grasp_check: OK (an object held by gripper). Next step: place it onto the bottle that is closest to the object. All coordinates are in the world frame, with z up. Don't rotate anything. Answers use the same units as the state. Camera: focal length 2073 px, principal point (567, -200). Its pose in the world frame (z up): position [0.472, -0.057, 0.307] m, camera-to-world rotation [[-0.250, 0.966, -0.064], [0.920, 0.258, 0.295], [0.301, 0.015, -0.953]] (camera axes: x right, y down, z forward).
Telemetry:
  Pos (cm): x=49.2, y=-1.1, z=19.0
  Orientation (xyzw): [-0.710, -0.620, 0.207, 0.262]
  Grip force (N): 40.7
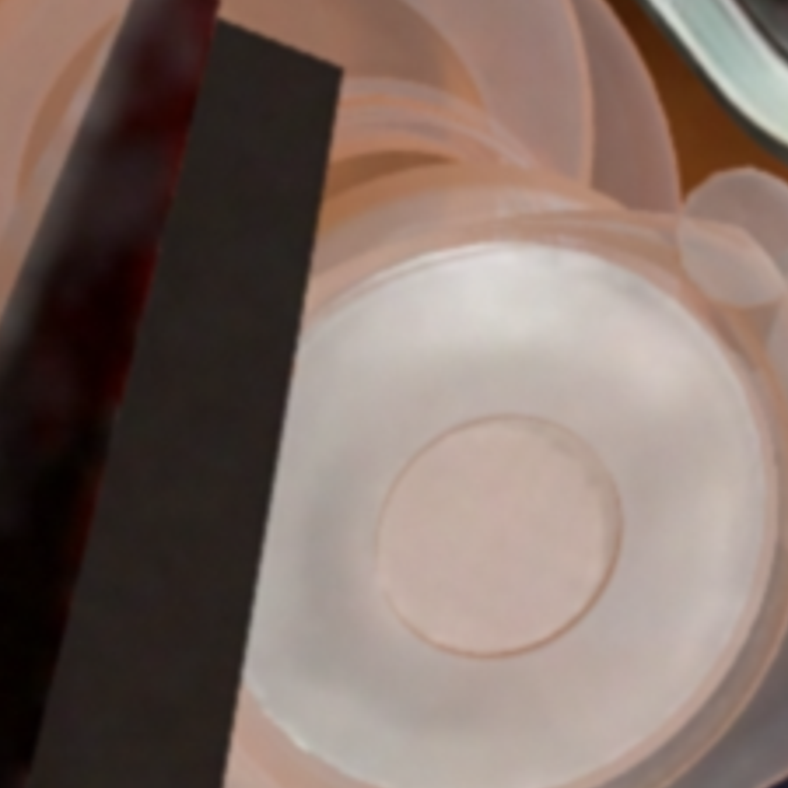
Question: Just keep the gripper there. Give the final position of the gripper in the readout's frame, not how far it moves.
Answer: x=49.2, y=-1.1, z=19.0

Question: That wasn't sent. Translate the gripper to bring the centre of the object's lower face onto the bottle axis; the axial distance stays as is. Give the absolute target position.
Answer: x=49.3, y=-0.9, z=19.0

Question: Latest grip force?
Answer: 40.7 N
